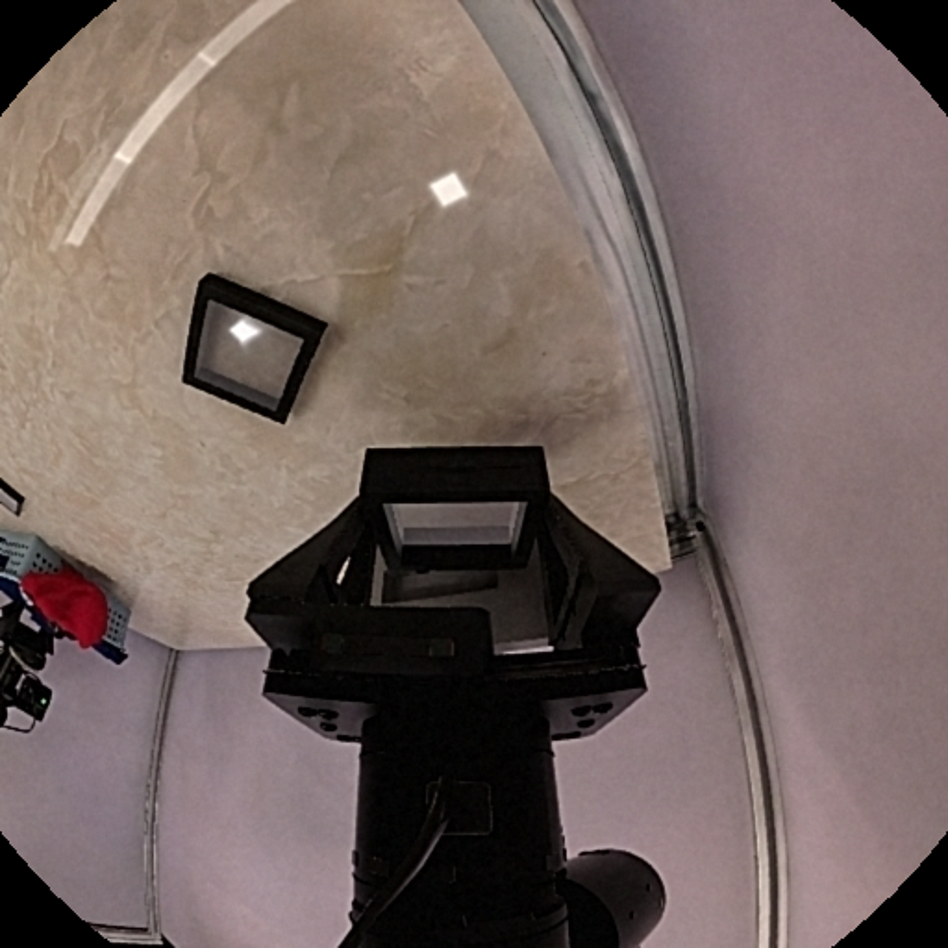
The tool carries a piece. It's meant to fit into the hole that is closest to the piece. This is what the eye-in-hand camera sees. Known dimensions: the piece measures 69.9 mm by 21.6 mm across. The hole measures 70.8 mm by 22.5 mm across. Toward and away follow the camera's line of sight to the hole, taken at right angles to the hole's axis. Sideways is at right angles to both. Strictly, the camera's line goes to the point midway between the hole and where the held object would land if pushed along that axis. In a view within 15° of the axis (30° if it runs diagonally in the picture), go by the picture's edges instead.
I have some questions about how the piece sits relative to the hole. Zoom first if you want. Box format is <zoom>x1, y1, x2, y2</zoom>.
<zoom>250, 350, 660, 760</zoom>
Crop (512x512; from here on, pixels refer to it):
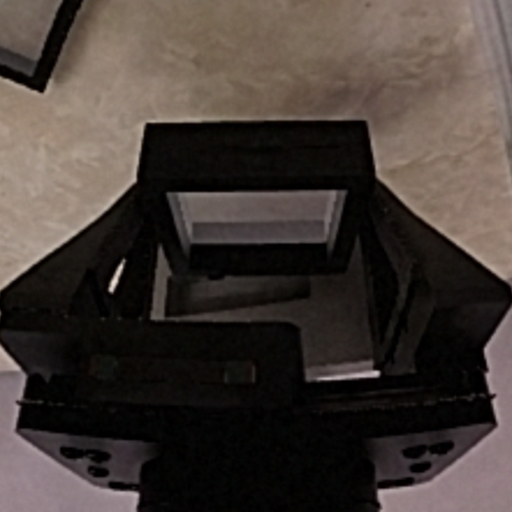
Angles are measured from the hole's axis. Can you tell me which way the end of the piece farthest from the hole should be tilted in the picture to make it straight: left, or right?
Left
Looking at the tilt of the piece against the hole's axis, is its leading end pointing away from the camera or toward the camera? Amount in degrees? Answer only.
Away, 14°
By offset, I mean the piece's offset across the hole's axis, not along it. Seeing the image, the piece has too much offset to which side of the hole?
The right
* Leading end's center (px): [258, 253]
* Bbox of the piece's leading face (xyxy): [172, 228, 346, 277]
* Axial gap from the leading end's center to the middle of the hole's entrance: 21 mm
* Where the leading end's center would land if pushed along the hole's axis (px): [275, 274]
